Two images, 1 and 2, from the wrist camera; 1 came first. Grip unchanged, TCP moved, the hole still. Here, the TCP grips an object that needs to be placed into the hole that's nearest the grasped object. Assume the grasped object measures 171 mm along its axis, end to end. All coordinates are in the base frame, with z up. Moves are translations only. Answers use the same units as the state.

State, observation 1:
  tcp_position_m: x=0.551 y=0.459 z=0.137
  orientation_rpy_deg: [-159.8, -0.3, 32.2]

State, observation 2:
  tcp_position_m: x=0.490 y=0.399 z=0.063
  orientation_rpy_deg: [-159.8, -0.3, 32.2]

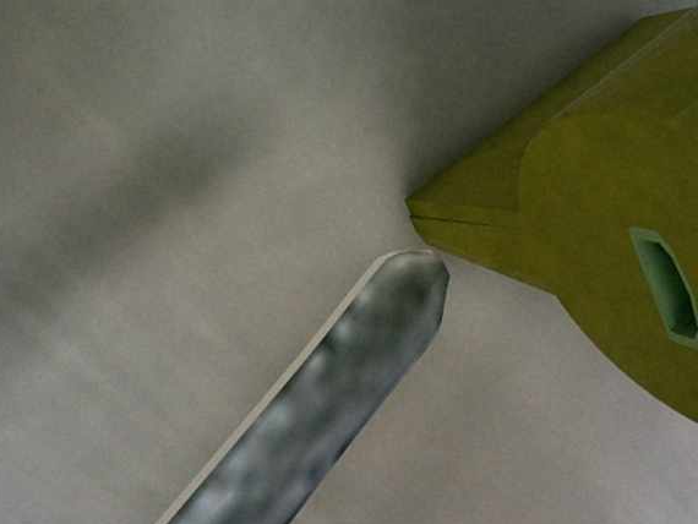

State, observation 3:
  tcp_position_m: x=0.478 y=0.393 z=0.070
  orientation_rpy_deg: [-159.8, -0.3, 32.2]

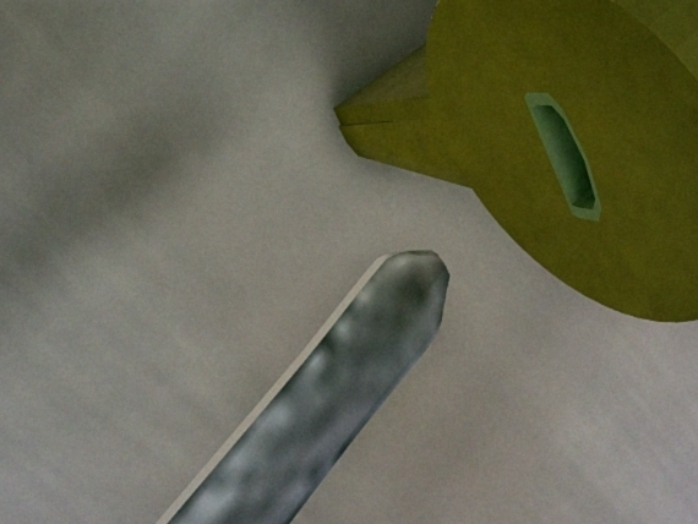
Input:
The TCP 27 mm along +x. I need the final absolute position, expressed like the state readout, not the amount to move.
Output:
x=0.505 y=0.393 z=0.070
